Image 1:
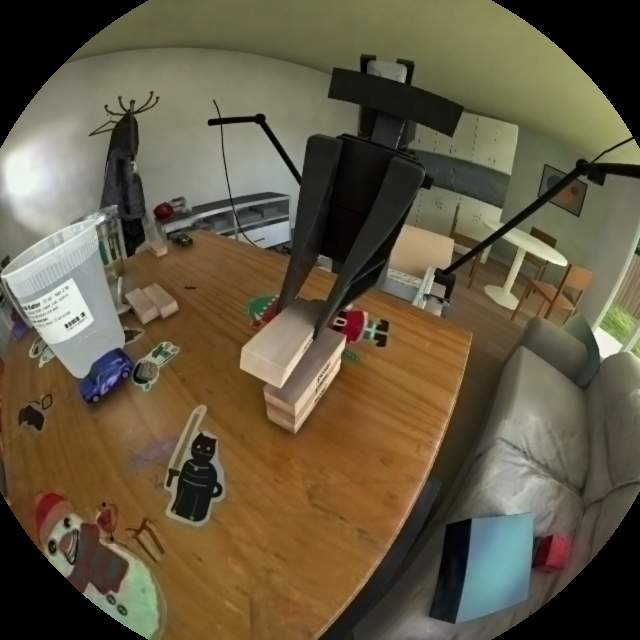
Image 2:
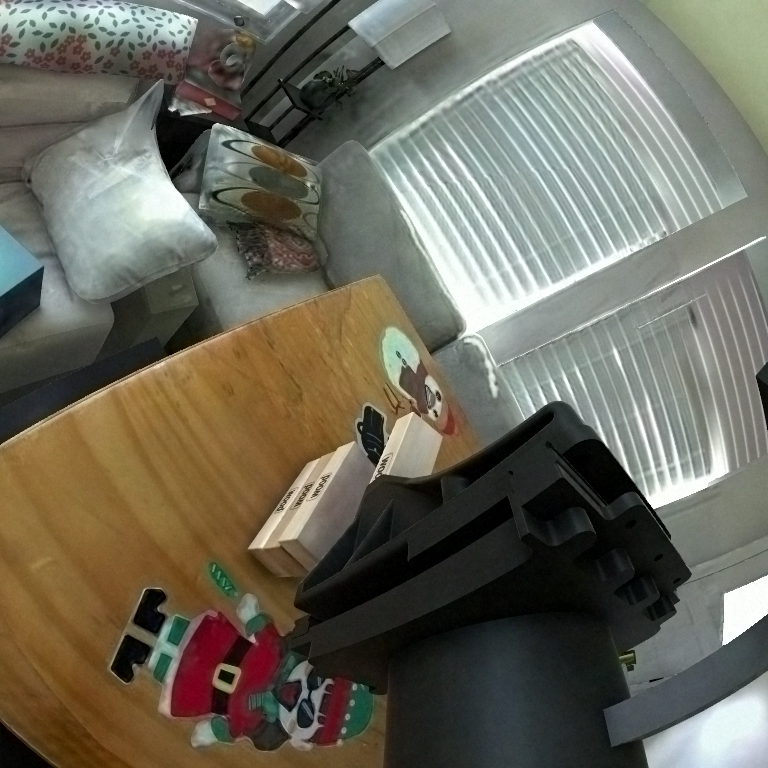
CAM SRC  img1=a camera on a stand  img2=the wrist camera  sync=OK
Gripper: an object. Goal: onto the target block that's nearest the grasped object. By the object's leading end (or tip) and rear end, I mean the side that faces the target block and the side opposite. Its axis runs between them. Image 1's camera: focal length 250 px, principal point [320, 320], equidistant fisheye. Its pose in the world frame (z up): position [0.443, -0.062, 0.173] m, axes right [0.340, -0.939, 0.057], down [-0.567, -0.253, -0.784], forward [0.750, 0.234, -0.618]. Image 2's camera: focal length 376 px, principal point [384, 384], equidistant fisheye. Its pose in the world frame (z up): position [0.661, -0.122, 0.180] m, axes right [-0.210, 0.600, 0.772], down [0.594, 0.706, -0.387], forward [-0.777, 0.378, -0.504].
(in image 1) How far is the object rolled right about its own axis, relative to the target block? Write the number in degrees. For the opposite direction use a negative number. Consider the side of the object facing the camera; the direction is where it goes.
10
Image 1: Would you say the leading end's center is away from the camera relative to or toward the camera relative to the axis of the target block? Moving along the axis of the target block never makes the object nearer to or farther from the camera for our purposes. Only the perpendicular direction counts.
Toward
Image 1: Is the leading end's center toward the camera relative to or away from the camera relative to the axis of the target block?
Toward
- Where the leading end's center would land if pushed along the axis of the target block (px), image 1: [288, 365]
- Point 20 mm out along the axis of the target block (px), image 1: [310, 337]
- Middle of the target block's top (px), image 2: [343, 500]
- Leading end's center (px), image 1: [287, 343]
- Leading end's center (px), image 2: [390, 486]
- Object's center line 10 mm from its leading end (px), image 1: [291, 330]
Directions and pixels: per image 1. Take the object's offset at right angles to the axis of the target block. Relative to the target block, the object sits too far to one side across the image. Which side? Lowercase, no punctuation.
left
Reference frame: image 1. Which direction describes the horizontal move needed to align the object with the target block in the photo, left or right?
Right
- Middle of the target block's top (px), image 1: [309, 358]
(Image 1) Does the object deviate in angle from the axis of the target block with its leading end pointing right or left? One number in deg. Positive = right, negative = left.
-14
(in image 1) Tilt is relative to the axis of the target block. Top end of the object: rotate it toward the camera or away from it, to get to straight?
Toward
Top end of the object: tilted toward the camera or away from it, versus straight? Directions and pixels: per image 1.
Away
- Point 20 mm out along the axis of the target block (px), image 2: [372, 491]
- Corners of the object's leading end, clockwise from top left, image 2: [396, 419], [426, 443], [383, 561], [344, 538]
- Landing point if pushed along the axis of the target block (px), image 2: [361, 494]
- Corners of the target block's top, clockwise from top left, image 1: [319, 323], [347, 334], [295, 406], [261, 387]
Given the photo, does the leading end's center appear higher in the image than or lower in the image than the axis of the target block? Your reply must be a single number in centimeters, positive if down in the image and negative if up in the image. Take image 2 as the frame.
0.00
